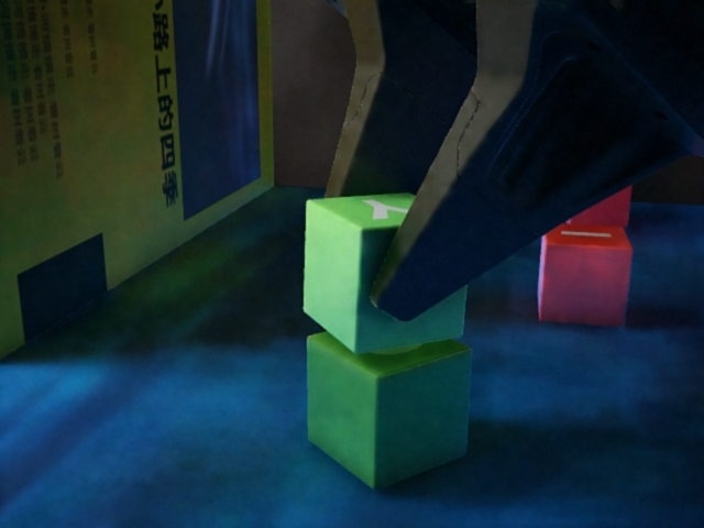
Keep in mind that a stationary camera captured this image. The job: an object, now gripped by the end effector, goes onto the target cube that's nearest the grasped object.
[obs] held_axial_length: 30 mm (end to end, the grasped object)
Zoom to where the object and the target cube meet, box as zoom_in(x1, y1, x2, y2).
zoom_in(170, 140, 520, 490)
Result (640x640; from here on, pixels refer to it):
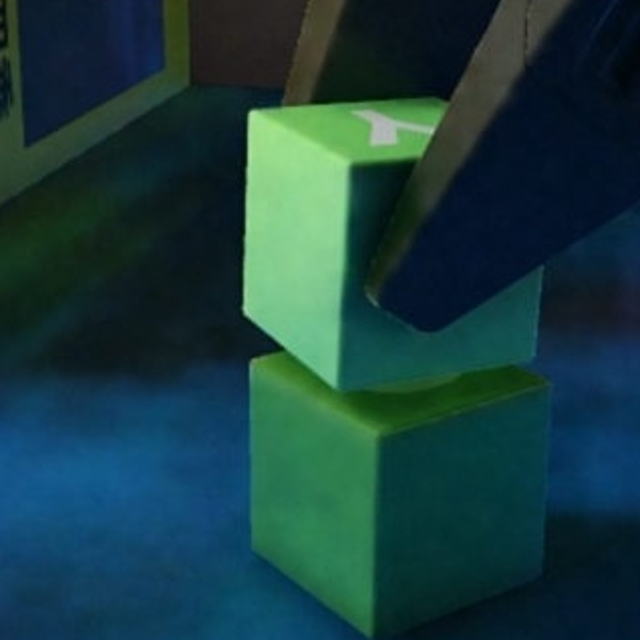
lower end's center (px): (384, 338)
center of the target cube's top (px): (399, 368)
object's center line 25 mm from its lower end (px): (394, 161)
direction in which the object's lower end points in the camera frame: [-0.04, 0.95, 0.30]
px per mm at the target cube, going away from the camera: 2.9
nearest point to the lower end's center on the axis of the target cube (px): (400, 345)
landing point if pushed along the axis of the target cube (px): (384, 361)
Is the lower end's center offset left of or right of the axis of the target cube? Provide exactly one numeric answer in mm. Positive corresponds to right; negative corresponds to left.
-2.1
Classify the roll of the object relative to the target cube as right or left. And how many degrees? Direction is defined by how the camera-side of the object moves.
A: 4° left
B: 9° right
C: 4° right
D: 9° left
D
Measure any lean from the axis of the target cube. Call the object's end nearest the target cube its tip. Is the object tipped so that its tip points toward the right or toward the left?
Its tip points toward the left.
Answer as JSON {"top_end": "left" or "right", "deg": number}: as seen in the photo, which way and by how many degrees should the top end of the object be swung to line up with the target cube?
{"top_end": "left", "deg": 2}
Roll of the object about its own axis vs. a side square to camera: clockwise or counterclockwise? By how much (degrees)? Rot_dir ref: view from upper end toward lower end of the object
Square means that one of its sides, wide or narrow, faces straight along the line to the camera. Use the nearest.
counterclockwise, 30°
